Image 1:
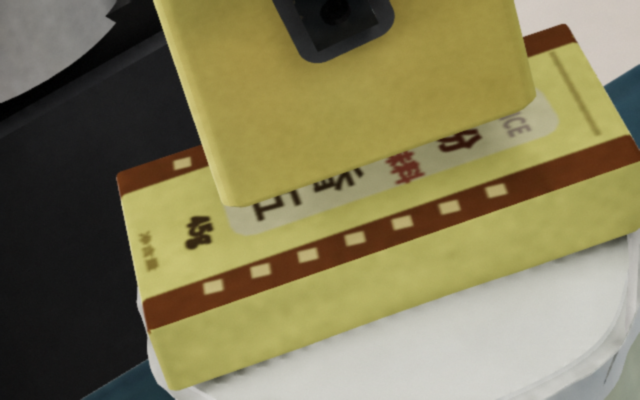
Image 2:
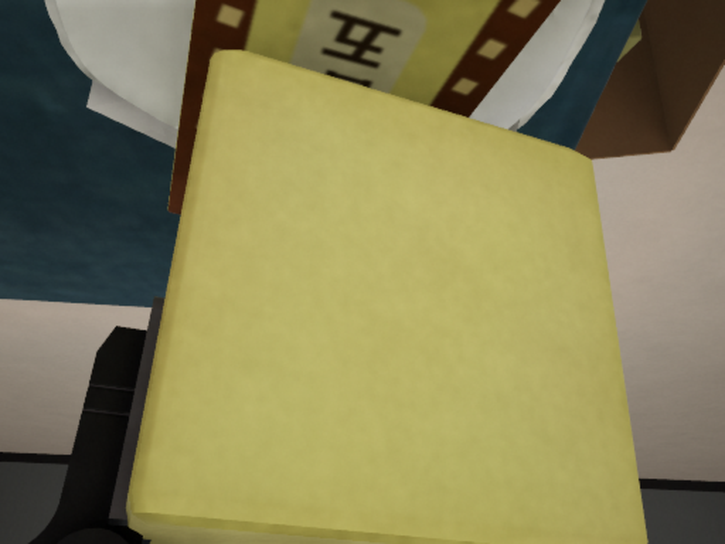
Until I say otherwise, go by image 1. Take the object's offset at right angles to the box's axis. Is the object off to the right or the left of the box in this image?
The right
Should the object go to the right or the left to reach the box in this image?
The left
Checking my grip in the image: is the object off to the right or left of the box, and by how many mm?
Right, 2.1 mm
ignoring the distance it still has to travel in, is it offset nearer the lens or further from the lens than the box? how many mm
further from the lens, 10.4 mm
